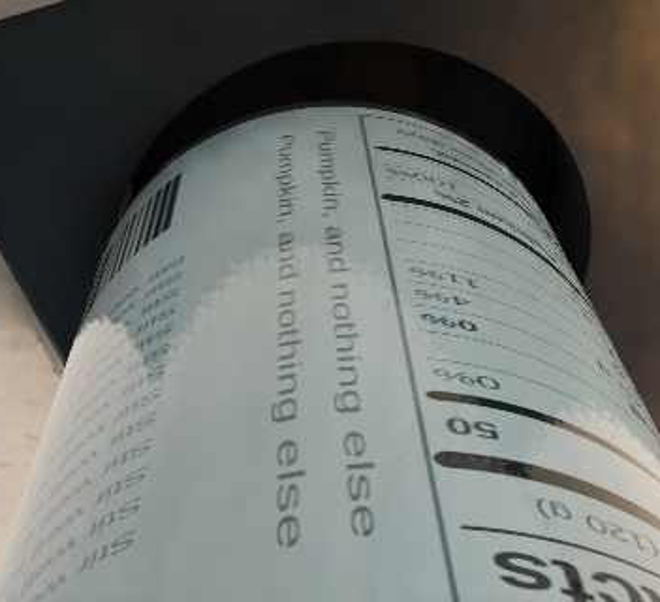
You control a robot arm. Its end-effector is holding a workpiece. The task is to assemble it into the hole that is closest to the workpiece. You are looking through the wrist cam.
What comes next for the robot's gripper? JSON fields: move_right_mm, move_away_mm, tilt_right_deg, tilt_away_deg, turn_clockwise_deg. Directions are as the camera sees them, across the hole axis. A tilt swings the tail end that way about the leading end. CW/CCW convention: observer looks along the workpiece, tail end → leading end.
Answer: {"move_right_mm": 4.8, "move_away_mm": -6.9, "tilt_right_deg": 0, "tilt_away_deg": 8, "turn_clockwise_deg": 0}
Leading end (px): [334, 329]
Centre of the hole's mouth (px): [358, 265]
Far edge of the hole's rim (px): [377, 441]
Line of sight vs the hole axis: 33.2 deg
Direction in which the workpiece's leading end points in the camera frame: [-0.09, -0.45, 0.89]
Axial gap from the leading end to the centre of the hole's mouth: 6.7 mm
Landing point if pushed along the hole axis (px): [332, 304]
